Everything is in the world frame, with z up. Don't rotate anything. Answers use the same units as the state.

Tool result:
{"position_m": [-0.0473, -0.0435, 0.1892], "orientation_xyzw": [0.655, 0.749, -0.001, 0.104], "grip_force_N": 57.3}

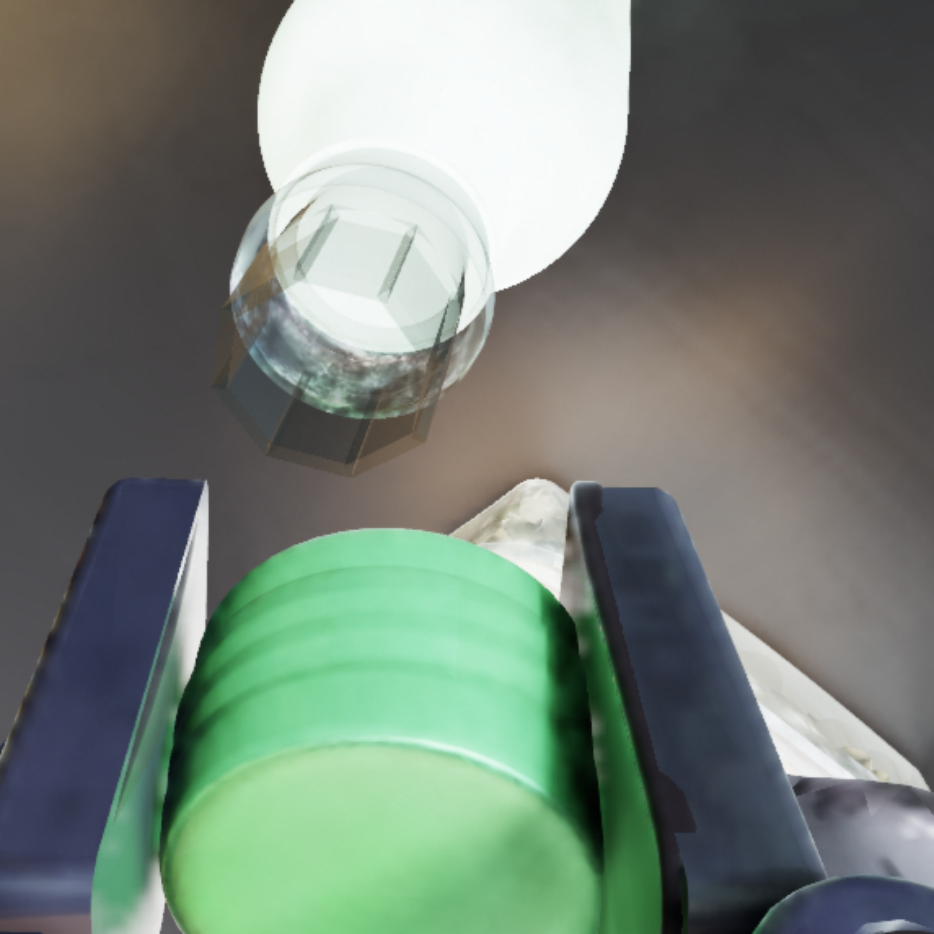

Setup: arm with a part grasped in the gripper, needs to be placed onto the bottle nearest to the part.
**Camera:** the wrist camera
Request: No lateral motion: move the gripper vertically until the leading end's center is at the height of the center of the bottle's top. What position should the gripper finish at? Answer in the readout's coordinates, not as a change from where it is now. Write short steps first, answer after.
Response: Now at [-0.0473, -0.0435, 0.1892]
Move by [0.0000, 0.0000, -0.0317]
x: -0.0473 + 0.0000 = -0.0473
y: -0.0435 + 0.0000 = -0.0435
z: 0.1892 - 0.0317 = 0.1575
Final answer: [-0.0473, -0.0435, 0.1575]
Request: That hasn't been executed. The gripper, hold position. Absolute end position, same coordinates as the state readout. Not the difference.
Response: [-0.0473, -0.0435, 0.1892]
